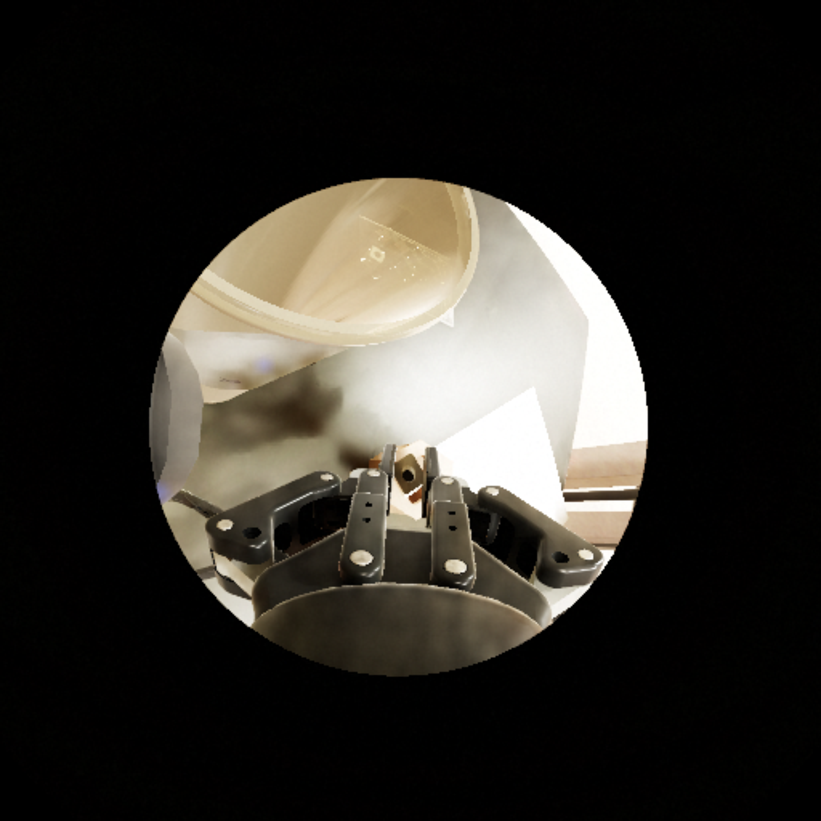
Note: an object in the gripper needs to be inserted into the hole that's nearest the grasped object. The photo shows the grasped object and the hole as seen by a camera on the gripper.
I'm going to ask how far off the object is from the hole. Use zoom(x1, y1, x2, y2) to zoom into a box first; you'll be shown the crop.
zoom(330, 410, 500, 580)
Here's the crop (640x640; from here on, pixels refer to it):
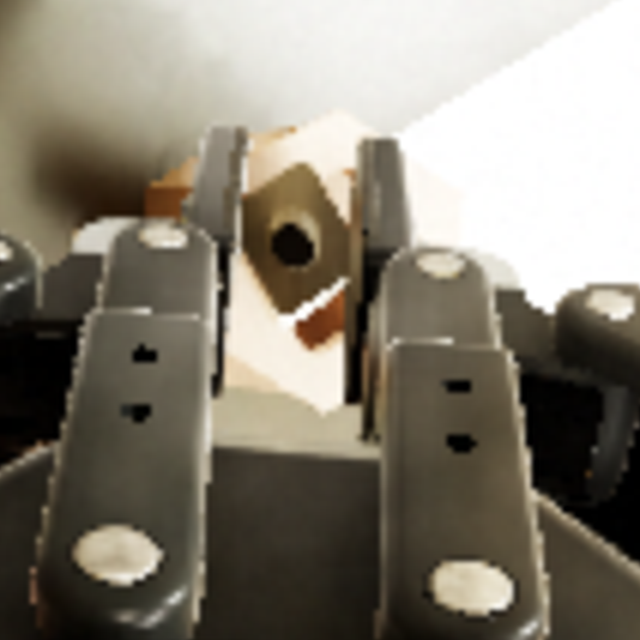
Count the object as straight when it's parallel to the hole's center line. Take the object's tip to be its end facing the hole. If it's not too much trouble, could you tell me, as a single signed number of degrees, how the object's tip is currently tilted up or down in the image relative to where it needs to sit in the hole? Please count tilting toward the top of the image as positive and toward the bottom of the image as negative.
-9.3°
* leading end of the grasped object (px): [290, 256]
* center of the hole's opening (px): [331, 261]
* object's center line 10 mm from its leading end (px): [292, 245]
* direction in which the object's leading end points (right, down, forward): [-0.04, 0.33, 0.94]
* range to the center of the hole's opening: 20.9 cm
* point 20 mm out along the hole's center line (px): [350, 262]
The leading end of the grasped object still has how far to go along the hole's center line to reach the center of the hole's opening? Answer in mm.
Can't tell exactly from nearly end-on: roughly 0 to 22 mm. A look from the side would help.
